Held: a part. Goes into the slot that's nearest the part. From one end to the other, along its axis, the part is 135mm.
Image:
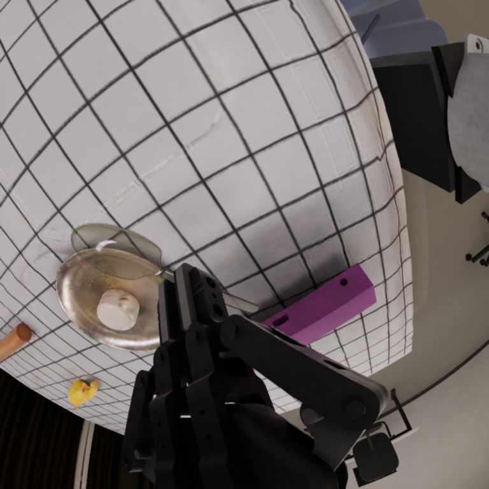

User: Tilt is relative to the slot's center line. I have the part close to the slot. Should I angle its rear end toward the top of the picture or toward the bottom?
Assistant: Top
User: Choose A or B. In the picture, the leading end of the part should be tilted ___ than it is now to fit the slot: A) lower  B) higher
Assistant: A
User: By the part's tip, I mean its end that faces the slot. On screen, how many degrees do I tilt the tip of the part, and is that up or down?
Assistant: 4°, down
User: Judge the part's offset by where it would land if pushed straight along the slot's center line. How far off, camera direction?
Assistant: 10.3 mm too far from the camera.
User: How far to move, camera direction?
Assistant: 10.3 mm toward the camera.
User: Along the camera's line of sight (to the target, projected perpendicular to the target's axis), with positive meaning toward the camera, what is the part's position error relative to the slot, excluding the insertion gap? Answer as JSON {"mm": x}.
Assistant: {"mm": -10.3}
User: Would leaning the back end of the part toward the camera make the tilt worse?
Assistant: No
